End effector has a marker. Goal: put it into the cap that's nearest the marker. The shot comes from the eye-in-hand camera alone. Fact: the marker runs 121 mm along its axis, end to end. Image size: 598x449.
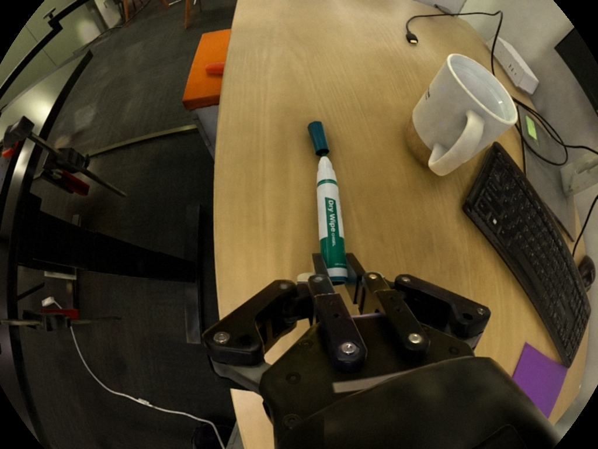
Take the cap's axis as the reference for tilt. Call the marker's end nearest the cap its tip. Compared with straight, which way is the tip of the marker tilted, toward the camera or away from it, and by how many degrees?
Away from the camera, 13.4°
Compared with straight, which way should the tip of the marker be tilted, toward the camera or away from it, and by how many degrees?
Toward the camera, 13.4°
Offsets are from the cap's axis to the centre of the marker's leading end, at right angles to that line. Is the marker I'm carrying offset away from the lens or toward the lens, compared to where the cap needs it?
It's offset toward the lens.
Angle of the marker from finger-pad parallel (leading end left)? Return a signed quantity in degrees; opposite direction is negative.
-0.8
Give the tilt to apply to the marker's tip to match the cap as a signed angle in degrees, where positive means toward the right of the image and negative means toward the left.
-6.2°
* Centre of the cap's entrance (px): (322, 152)
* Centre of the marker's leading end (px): (323, 153)
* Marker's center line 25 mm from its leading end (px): (325, 174)
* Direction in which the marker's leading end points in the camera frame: [-0.01, -0.90, 0.45]
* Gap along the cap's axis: 7.4 mm
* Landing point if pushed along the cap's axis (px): (321, 147)
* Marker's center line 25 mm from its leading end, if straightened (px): (329, 176)
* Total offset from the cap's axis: 9.8 mm
